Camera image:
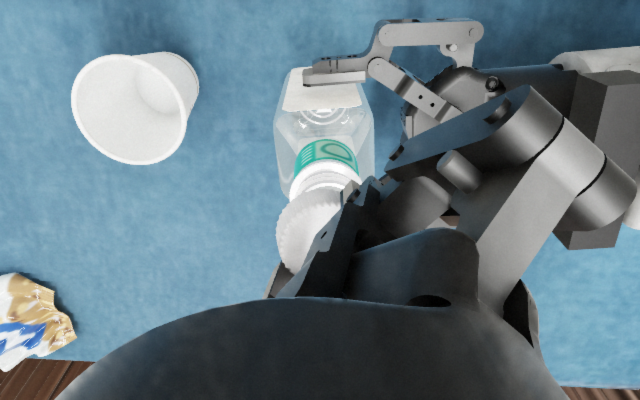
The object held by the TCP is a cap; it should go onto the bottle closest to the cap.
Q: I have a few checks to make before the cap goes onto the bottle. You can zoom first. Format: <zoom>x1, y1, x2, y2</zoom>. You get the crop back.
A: <zoom>250, 110, 400, 260</zoom>
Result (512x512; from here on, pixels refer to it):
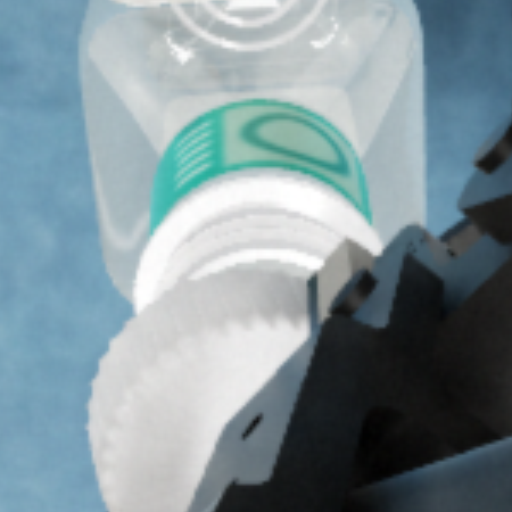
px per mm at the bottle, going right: 7.4
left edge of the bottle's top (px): [154, 351]
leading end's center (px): [238, 405]
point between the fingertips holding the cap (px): [281, 457]
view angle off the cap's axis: 30.0 deg
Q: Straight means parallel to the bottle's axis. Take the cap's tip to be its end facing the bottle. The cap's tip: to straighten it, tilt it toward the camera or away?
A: Toward, by 3.4°.
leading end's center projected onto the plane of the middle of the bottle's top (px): [237, 318]
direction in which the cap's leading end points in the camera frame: [-0.19, -0.41, 0.89]
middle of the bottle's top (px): [266, 349]
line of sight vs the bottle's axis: 29.7 deg
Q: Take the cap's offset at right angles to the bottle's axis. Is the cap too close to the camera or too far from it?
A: Too close
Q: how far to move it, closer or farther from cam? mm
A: farther, 4.9 mm
